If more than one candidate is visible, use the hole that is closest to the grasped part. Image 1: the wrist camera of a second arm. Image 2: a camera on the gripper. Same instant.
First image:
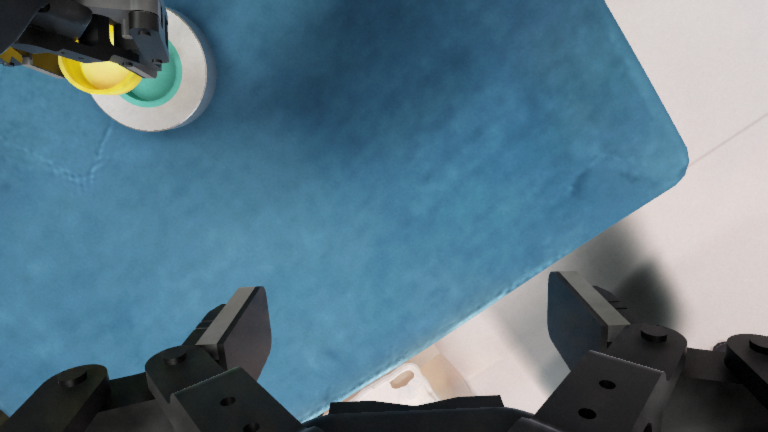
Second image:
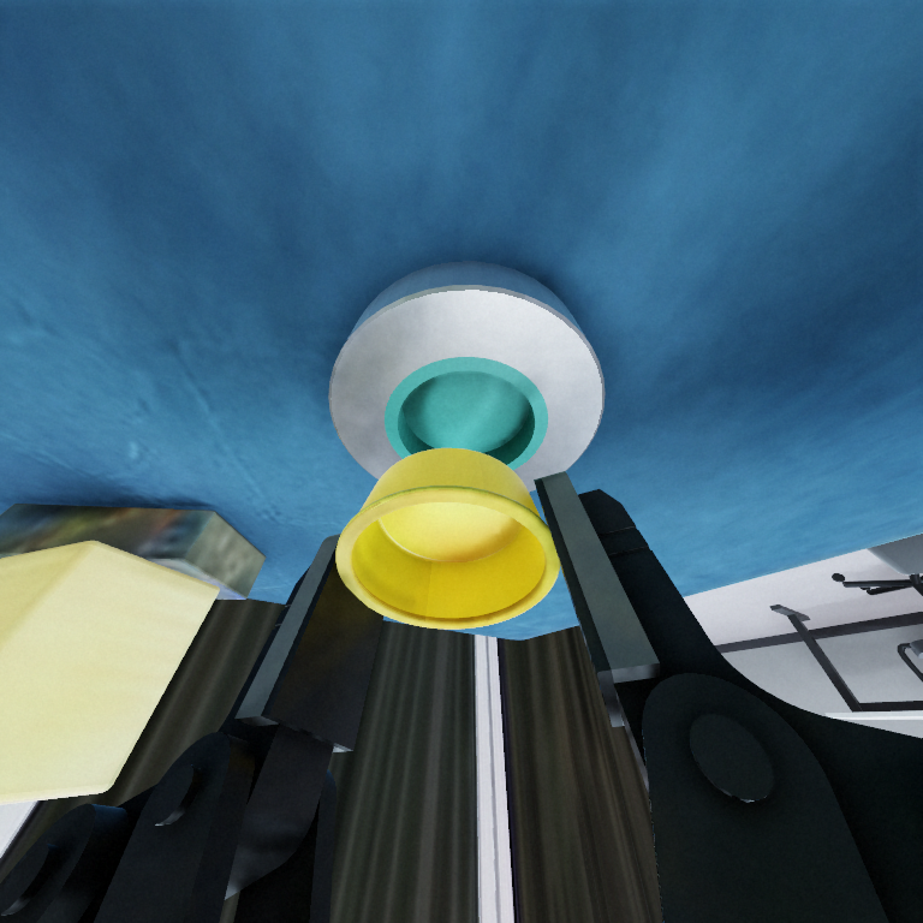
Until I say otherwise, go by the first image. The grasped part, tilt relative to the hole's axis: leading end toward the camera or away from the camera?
away
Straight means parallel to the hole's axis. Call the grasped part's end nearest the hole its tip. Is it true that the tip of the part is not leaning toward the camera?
Yes
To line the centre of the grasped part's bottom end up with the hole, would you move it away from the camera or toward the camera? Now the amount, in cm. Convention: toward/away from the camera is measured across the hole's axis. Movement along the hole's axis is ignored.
0.38 cm toward
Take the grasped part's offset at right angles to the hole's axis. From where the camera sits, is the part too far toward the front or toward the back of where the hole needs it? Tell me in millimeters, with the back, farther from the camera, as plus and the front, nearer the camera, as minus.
+3.8 mm
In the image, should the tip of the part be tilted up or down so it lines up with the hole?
up
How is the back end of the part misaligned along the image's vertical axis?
Tilted up
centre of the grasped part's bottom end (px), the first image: [112, 63]
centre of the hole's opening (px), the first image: [143, 67]
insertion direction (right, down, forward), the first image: [0.01, -0.25, 0.97]
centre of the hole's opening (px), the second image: [466, 431]
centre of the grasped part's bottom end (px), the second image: [451, 512]
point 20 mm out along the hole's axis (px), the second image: [466, 477]
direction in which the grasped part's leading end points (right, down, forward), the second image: [0.00, -0.57, 0.82]
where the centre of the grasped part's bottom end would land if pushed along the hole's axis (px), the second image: [454, 431]
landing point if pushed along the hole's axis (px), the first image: [137, 65]
